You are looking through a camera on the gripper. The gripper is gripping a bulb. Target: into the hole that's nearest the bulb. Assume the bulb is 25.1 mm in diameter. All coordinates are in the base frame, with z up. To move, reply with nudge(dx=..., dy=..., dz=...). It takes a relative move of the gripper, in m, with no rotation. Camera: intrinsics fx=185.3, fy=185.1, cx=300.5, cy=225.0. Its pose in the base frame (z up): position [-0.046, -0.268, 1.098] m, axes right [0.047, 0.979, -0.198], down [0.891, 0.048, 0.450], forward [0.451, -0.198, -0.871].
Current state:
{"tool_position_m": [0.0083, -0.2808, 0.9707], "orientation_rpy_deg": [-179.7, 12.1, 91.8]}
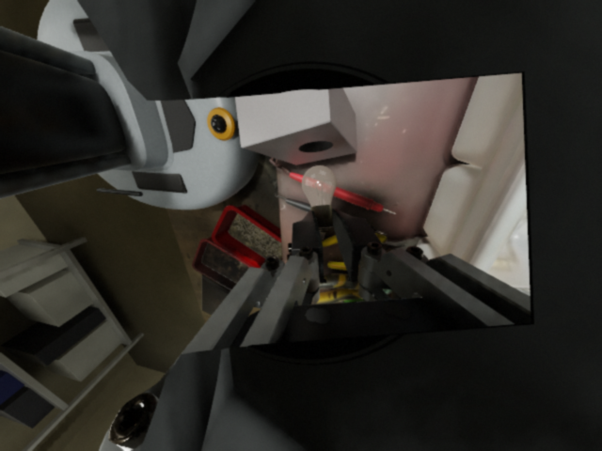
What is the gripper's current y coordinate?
-0.2808
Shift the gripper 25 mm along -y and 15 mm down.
nudge(dx=0.0000, dy=-0.0250, dz=-0.0150)
